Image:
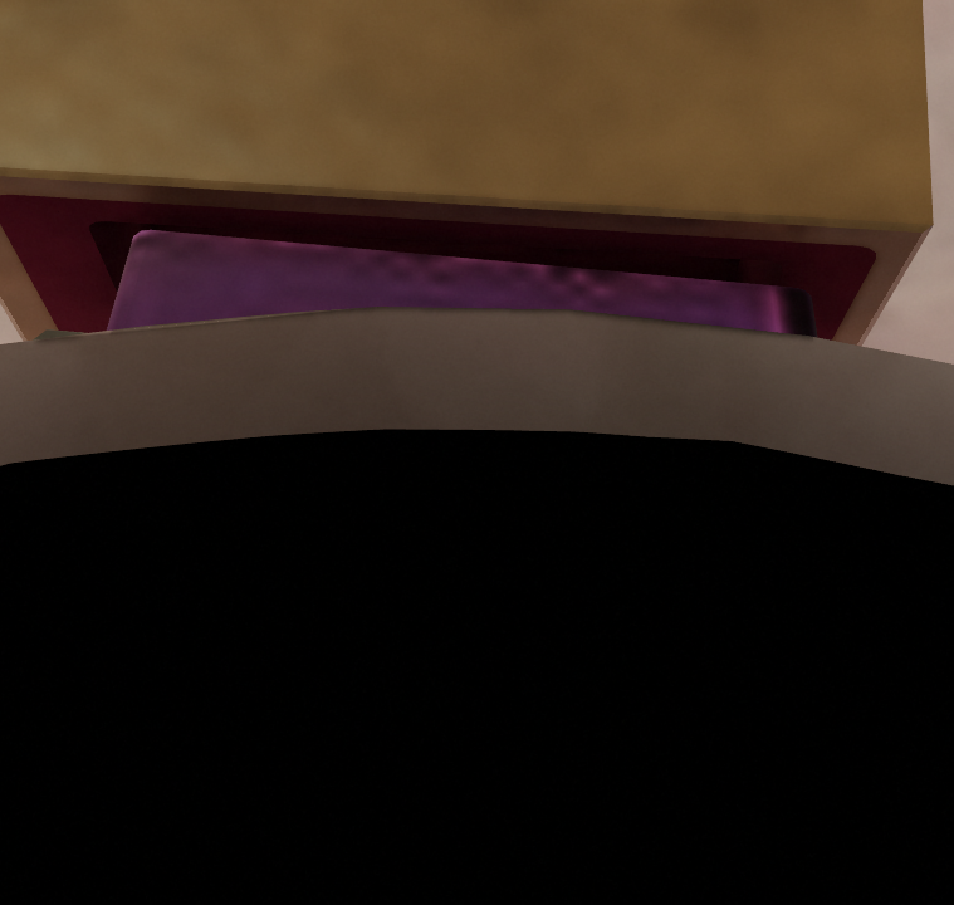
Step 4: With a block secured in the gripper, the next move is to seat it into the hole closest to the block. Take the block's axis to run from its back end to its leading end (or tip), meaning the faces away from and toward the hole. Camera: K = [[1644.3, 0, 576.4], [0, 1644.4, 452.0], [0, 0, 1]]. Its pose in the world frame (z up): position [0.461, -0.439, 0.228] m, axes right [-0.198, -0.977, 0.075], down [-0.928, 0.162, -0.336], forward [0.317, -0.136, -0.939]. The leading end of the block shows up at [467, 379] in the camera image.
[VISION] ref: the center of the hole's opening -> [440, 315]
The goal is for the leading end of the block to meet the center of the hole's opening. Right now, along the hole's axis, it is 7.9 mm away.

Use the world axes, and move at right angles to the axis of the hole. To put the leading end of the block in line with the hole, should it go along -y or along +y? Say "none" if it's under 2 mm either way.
+y
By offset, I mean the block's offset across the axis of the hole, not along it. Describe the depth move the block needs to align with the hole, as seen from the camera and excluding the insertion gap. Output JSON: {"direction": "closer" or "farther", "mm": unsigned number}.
{"direction": "farther", "mm": 3}
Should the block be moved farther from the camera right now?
Yes
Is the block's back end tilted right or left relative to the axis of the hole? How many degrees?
0 deg
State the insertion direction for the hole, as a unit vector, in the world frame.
[0.97, -0.23, 0.00]
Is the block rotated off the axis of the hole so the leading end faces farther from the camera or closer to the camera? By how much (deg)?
23 deg farther
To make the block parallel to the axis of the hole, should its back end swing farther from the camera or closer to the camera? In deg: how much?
23 deg farther
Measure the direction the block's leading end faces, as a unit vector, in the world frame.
[0.89, -0.21, -0.40]
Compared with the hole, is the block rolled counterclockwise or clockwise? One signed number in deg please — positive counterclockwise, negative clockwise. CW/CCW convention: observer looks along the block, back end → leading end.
-2
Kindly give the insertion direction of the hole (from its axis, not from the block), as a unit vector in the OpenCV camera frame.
[0.03, -0.94, 0.34]
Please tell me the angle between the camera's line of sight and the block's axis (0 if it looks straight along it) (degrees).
44
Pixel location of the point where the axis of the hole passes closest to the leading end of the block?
[436, 387]
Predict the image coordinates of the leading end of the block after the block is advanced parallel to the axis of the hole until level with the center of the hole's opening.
[471, 306]
